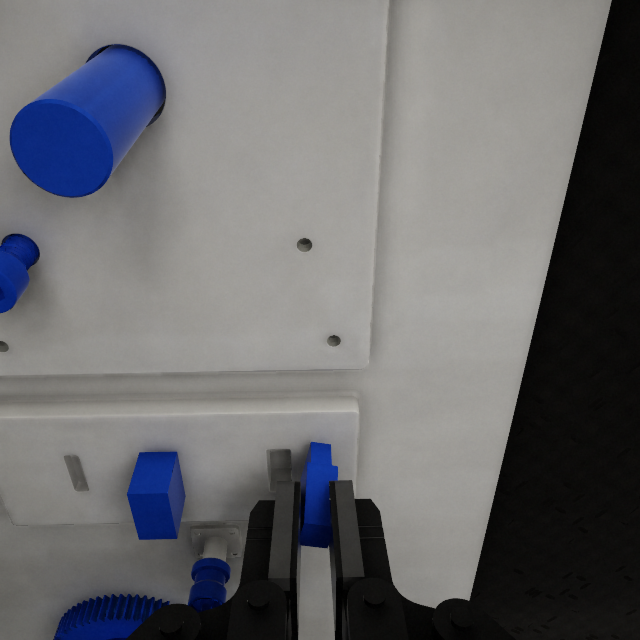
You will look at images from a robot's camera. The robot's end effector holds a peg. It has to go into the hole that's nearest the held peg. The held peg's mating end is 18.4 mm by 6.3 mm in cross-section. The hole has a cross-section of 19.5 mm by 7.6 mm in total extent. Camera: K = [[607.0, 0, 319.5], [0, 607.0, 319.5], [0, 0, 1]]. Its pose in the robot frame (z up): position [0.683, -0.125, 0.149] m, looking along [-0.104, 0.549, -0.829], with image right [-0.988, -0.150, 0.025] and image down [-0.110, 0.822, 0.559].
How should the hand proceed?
Twist the peg 12 degrees counterclockwise, as seen from its rear end. Shift the peg 11.2 mm left and 5.4 mm farther from the camera. Then push it straight in.
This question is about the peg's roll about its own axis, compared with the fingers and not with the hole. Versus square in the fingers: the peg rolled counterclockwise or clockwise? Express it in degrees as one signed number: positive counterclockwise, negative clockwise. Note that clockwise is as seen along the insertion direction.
-12
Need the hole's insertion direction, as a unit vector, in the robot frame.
[0.00, 0.00, -1.00]
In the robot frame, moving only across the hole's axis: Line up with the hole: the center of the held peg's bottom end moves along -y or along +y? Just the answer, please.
+y
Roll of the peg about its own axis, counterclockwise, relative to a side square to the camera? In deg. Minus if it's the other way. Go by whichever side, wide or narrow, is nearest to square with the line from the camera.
-12
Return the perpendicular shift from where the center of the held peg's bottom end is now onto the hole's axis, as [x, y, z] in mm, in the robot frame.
[10.5, 6.8, 0.0]
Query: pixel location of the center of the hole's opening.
(279, 471)
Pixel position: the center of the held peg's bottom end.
(315, 463)
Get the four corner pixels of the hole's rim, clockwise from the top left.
(266, 450), (290, 449), (292, 491), (269, 491)
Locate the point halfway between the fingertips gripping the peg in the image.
(315, 522)
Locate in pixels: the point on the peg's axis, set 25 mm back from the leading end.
(315, 530)
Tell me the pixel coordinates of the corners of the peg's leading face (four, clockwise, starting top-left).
(310, 441), (331, 444), (318, 484), (299, 482)
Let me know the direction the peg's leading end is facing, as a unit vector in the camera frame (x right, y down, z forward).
[-0.02, -0.55, 0.83]
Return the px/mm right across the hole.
3.1
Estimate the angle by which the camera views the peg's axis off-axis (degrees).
47 degrees
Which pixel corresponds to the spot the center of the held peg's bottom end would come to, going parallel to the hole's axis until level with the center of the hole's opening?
(314, 459)
